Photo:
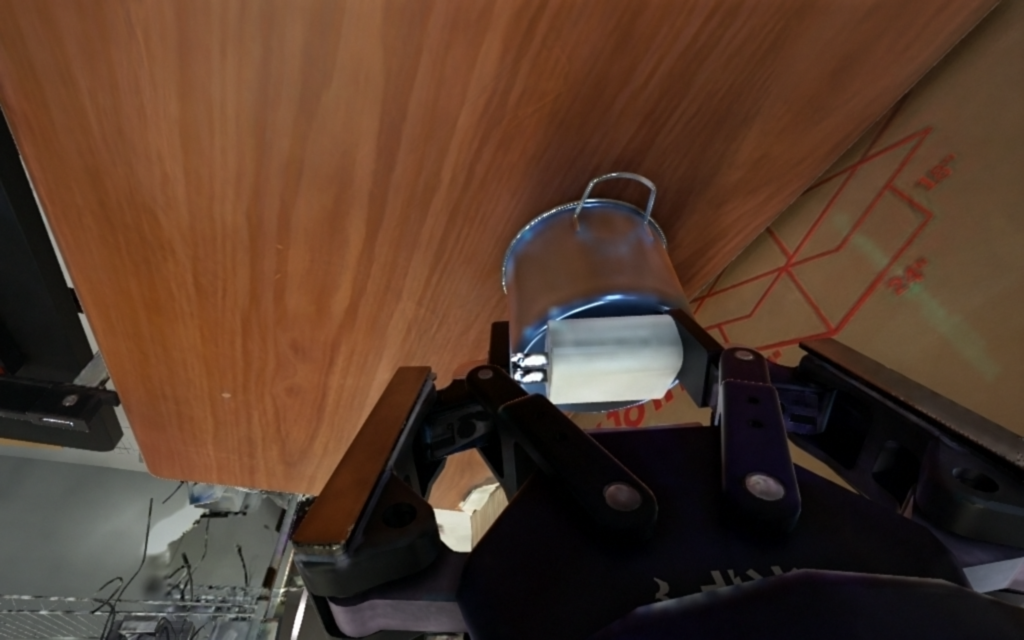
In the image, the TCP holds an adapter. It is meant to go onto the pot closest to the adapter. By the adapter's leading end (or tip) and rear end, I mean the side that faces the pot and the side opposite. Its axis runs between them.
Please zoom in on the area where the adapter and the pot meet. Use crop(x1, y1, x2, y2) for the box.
crop(420, 110, 810, 500)
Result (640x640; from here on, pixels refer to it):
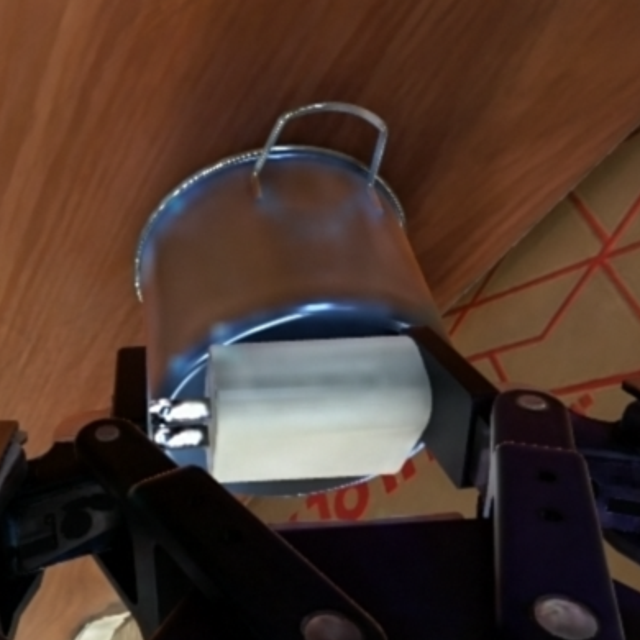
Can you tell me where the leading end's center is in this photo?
(297, 372)
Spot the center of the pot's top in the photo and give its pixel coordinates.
(307, 422)
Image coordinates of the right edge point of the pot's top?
(464, 388)
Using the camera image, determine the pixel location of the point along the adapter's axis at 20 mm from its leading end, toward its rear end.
(312, 441)
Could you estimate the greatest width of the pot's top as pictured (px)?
306 px
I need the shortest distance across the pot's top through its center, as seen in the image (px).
177 px
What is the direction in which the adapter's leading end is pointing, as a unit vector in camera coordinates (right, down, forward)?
[-0.04, -0.80, 0.60]
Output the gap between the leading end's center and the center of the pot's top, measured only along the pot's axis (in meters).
0.0031 m
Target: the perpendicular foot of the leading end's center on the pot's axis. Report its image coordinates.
(310, 431)
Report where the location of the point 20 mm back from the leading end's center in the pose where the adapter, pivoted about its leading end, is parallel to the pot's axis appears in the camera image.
(313, 436)
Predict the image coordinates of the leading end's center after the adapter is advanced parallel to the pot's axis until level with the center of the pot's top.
(295, 363)
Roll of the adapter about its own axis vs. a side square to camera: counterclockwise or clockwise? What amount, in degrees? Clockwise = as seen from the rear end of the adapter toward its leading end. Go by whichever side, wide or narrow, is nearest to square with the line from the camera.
clockwise, 15.0°
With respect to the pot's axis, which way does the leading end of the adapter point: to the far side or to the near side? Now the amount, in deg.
near side, 6.1°
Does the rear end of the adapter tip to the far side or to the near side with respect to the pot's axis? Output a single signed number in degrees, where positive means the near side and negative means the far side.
-6.1
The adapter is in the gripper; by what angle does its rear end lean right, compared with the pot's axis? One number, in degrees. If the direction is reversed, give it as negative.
-1.8
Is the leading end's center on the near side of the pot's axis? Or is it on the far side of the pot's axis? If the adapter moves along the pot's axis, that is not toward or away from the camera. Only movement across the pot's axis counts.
near side
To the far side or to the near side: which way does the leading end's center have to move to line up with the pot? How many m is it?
far side, 0.0267 m
